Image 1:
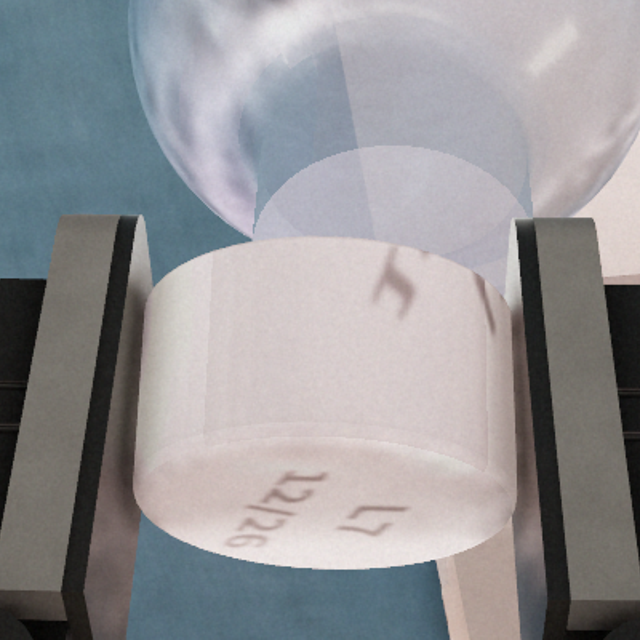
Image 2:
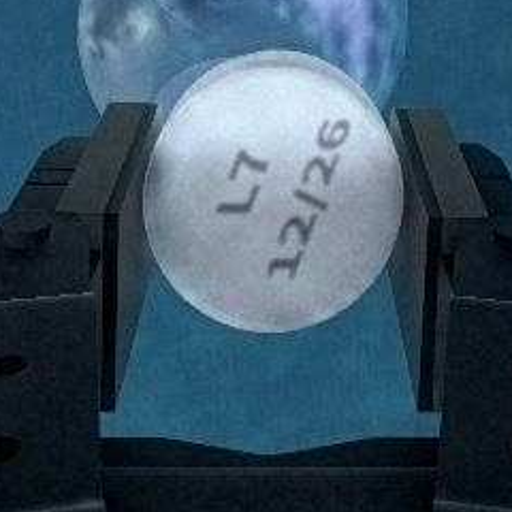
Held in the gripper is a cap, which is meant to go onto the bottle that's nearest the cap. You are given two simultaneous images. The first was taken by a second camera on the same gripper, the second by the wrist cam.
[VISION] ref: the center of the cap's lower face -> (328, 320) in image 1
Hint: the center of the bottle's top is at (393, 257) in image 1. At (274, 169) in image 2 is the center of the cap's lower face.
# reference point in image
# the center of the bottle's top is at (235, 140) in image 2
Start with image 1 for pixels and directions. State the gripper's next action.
Swing the cap's tail end 22 degrees toward the camera, pivoting on its leading end. Shift the cap 6 mm right. Then guide it straight on.
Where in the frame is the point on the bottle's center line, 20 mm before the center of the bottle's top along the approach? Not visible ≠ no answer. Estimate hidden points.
(391, 420)
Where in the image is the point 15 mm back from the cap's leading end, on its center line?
(323, 486)
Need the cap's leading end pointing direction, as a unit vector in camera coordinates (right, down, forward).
[0.04, -0.82, 0.57]
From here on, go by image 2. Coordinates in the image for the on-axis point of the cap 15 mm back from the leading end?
(275, 191)
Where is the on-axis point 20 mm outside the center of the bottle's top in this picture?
(229, 223)
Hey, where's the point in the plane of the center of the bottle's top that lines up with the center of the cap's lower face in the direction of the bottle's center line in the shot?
(274, 138)
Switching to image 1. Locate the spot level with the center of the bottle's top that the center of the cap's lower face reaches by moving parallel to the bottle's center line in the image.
(331, 259)
